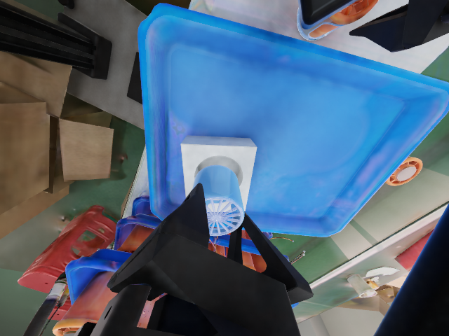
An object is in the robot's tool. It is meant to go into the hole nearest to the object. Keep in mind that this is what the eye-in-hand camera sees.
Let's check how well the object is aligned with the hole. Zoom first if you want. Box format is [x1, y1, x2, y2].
[170, 130, 270, 230]
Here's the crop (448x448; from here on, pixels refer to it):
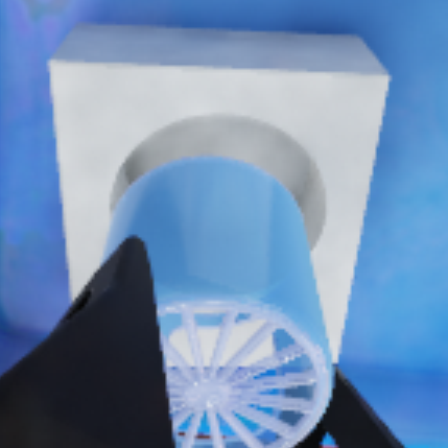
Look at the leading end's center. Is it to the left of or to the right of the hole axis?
left
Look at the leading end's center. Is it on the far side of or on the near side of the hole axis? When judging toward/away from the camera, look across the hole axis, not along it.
far side
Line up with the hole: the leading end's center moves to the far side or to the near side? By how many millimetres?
near side, 8.3 mm
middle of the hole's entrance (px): (219, 213)
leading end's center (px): (207, 241)
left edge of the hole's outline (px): (110, 215)
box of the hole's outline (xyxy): [110, 113, 326, 297]
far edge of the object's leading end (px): (209, 316)
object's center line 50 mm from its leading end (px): (205, 378)
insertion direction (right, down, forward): [-0.05, -0.47, 0.88]
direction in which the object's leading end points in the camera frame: [-0.04, -0.48, 0.88]
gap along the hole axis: 1.9 mm
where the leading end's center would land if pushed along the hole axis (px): (207, 238)
